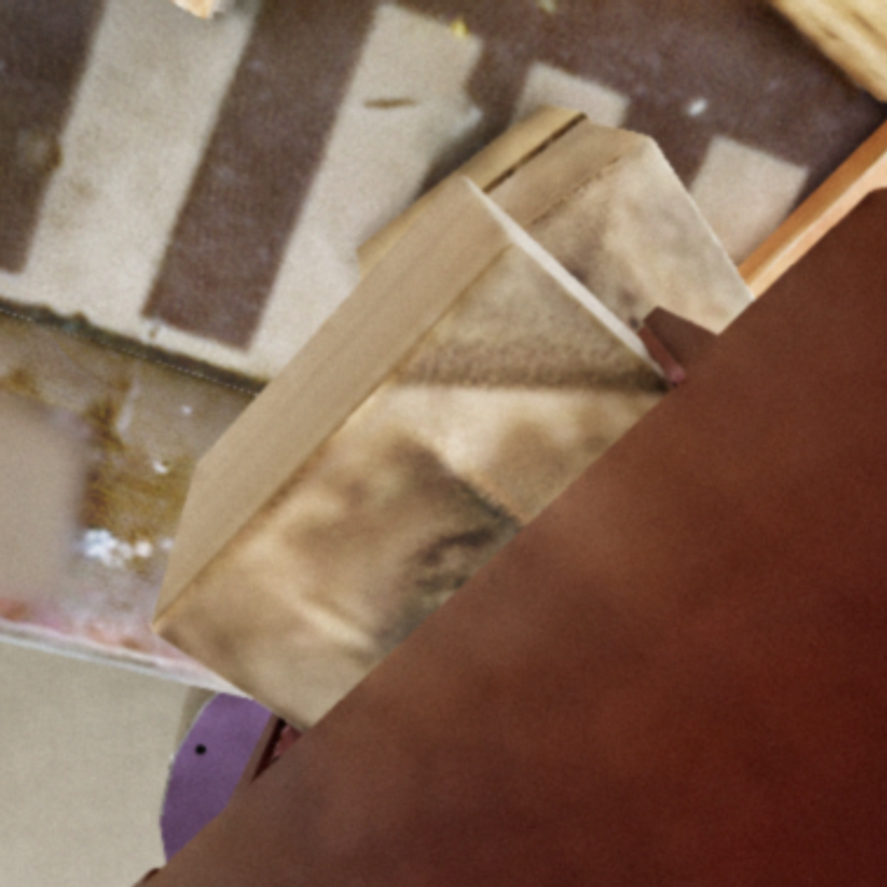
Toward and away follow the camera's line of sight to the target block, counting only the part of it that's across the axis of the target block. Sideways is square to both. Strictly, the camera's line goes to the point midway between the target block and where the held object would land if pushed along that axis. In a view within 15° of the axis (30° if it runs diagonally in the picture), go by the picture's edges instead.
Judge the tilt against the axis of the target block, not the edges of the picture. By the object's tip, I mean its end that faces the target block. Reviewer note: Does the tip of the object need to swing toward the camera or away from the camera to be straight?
The tip needs to swing 2.0° away from the camera.

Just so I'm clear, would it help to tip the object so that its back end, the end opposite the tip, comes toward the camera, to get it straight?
Yes

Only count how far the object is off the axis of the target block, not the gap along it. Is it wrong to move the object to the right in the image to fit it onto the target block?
No

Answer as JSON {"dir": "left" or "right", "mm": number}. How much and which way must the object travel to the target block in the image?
{"dir": "right", "mm": 36}

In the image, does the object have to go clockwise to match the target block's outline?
Yes.

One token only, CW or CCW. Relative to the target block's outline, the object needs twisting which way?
CW

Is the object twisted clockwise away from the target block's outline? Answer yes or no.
No
